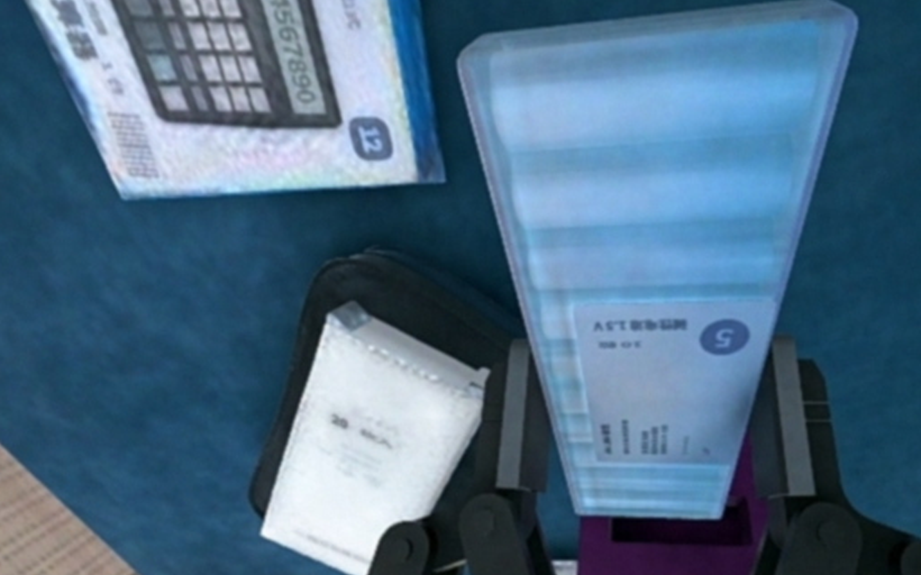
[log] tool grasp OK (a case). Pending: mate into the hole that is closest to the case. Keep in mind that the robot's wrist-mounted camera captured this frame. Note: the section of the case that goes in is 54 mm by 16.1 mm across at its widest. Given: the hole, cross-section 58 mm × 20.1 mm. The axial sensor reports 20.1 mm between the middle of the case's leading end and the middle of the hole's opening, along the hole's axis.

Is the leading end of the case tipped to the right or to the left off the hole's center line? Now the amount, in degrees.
right, 1°
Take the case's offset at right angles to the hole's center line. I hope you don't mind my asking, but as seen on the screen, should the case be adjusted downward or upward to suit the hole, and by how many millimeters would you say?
Downward, 3 mm
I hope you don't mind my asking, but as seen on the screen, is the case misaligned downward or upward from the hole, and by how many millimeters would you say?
Upward, 3 mm
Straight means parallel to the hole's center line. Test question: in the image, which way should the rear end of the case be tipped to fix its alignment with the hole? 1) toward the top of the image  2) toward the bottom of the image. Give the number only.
2
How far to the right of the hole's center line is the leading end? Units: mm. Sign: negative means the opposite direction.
-14
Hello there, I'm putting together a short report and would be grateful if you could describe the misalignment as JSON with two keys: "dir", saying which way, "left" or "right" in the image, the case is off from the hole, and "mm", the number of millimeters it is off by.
{"dir": "left", "mm": 14}
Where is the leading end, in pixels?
(646, 499)
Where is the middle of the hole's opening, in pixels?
(678, 518)
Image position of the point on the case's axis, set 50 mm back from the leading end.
(646, 422)
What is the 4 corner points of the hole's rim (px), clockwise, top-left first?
(610, 492), (747, 496), (753, 546), (609, 541)
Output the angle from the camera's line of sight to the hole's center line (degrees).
13°
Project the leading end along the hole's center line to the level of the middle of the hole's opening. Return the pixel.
(645, 511)
